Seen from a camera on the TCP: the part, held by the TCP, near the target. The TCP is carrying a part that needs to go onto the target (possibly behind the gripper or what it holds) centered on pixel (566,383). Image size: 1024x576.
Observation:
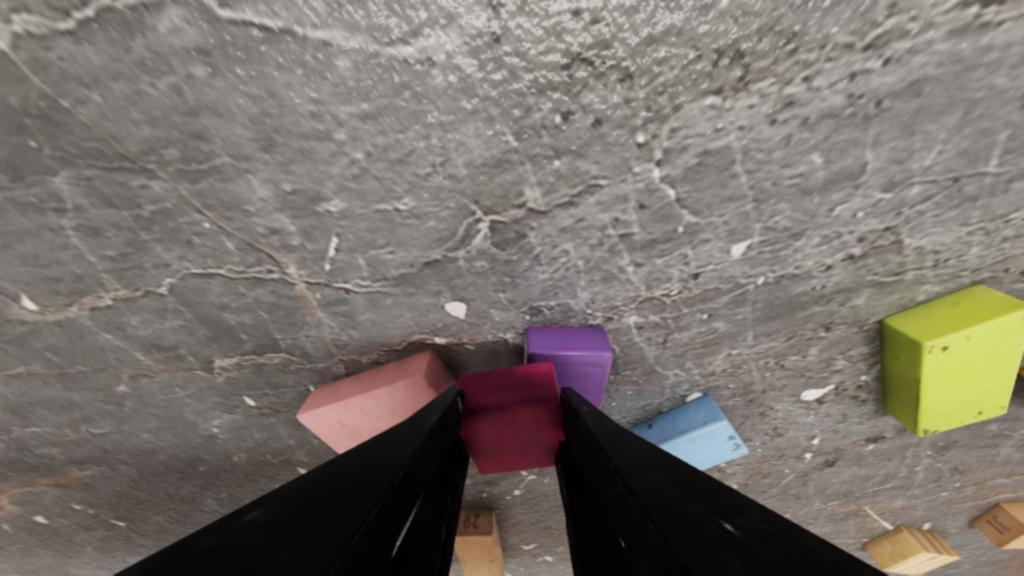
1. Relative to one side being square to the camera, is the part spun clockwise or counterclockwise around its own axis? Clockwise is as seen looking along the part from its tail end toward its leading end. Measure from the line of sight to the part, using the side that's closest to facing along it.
counterclockwise

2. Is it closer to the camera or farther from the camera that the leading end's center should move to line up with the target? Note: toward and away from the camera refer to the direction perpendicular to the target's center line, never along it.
farther

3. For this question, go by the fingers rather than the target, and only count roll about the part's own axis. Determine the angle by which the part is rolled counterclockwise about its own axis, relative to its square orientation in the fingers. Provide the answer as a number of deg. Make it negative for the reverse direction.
12

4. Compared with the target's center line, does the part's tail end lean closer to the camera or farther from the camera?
closer

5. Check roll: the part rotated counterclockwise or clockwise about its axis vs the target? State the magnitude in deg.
13° counterclockwise

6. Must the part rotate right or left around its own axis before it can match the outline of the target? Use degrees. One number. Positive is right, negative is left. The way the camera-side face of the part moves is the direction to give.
13

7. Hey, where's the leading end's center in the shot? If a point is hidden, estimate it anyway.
x=514, y=400

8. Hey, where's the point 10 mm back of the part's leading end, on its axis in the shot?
x=515, y=425

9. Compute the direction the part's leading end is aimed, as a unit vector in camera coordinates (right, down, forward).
[0.00, -0.48, 0.88]

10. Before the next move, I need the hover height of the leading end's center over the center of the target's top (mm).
10.1

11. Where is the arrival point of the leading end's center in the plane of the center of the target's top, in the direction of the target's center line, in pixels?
x=514, y=377
